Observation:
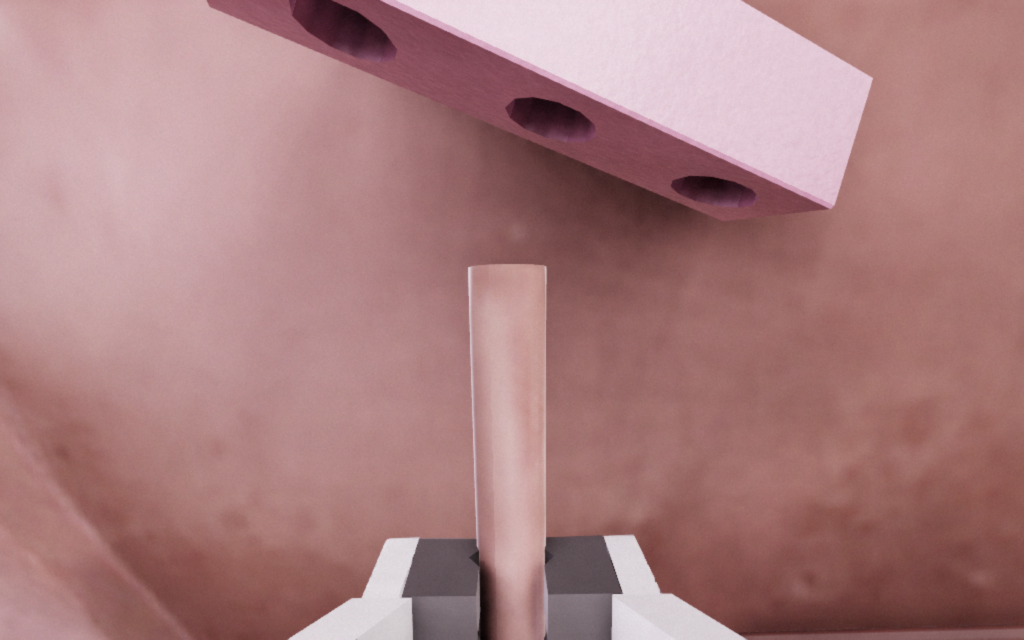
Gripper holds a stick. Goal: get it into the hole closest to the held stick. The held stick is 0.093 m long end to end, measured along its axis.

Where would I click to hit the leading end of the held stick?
(507, 267)
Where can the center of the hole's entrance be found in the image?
(550, 121)
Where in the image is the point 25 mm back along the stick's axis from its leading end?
(509, 432)
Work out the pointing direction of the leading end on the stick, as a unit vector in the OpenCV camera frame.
[-0.01, -1.00, -0.02]
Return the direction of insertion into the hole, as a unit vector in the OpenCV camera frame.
[0.29, -0.96, -0.01]
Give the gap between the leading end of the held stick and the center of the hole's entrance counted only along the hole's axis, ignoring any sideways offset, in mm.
22
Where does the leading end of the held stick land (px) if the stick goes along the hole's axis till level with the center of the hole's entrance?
(548, 129)
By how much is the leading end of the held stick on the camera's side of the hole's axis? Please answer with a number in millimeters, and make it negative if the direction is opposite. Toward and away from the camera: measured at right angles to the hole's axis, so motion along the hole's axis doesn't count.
-3
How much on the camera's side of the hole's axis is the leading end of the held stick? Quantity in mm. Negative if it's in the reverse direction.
-3
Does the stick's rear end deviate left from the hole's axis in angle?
No
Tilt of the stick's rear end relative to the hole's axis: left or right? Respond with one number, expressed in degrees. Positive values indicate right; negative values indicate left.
17
